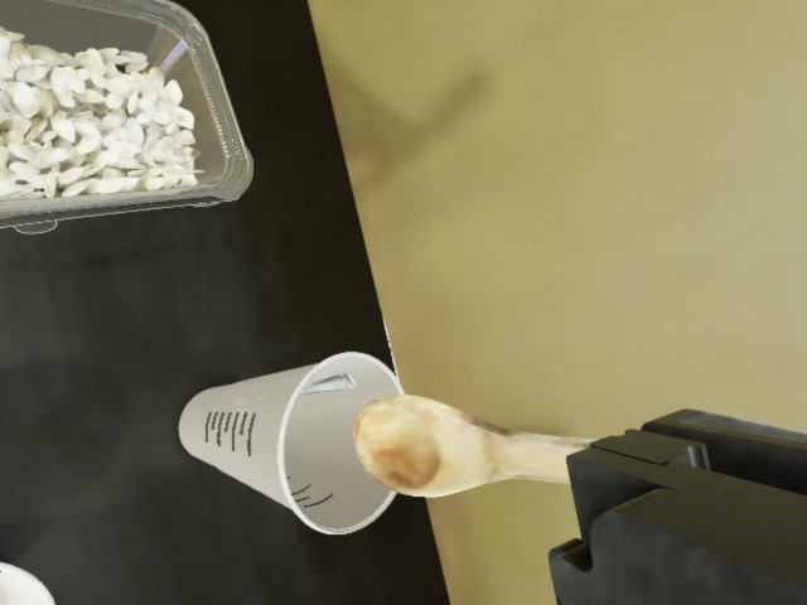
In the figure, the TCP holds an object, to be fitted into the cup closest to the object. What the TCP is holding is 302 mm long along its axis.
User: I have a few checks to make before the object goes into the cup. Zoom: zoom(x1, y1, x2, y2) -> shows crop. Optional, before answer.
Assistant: zoom(220, 225, 600, 605)
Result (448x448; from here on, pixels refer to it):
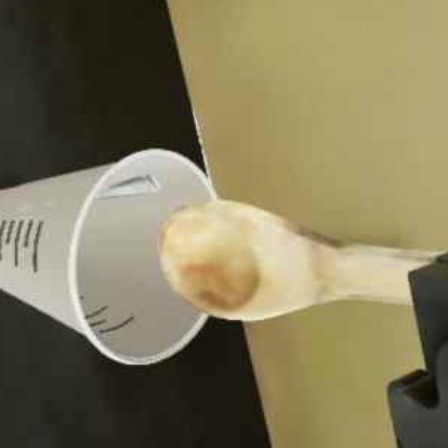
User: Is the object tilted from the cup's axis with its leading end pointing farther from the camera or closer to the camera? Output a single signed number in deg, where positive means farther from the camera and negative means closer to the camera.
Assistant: 9
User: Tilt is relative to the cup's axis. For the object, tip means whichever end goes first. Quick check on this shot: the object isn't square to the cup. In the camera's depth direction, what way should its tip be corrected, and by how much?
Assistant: Toward the camera, 9°
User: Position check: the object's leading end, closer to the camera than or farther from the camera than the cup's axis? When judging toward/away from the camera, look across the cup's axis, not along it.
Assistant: closer
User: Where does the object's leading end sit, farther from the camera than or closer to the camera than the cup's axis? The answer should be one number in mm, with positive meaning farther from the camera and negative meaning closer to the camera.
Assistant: -7.6
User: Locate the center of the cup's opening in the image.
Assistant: x=160, y=251
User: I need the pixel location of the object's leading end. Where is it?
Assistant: x=163, y=254
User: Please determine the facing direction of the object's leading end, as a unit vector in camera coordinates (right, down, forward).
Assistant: [-0.63, 0.17, 0.76]
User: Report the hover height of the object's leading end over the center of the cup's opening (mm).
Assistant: 11.2
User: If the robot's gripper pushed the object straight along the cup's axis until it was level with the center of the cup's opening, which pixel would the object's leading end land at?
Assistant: x=147, y=252
